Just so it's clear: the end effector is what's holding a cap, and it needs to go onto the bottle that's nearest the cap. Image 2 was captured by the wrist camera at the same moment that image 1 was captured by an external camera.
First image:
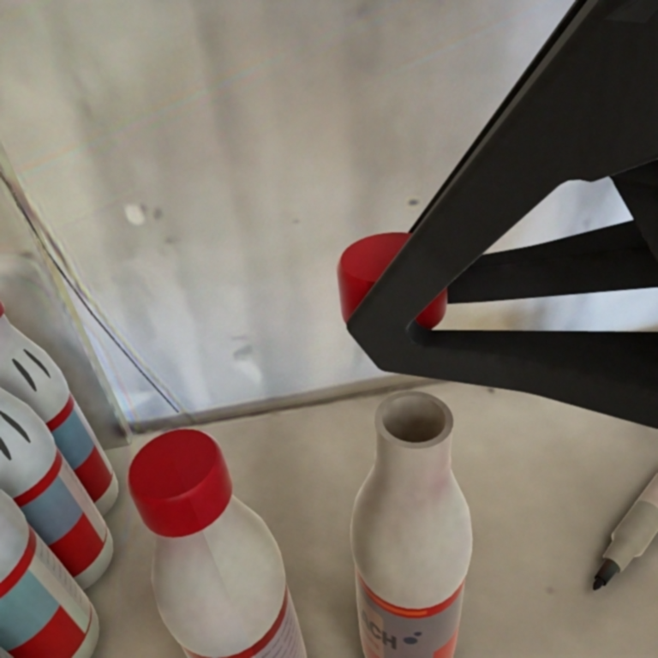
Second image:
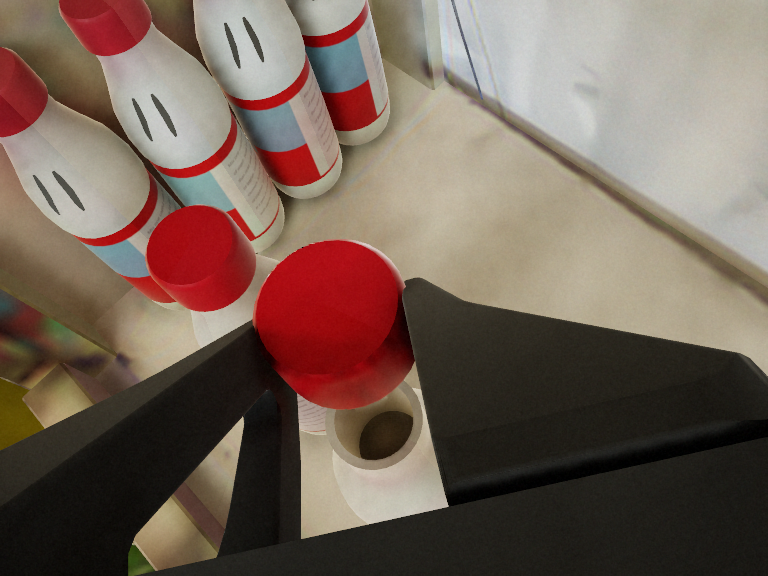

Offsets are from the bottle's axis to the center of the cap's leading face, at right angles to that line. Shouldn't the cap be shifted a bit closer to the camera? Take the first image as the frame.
Yes
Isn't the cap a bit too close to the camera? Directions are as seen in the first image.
No
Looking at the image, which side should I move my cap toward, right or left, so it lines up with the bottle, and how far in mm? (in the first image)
Right, 5.5 mm
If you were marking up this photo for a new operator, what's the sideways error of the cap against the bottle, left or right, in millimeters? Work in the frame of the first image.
Left, 5.5 mm
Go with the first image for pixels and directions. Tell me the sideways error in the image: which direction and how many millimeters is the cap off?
Left, 5.5 mm
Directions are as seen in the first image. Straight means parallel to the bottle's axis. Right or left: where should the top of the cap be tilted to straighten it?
right
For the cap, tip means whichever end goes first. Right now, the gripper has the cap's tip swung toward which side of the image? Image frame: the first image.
Right
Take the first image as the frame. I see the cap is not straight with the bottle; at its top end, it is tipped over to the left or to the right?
It is tipped to the left.
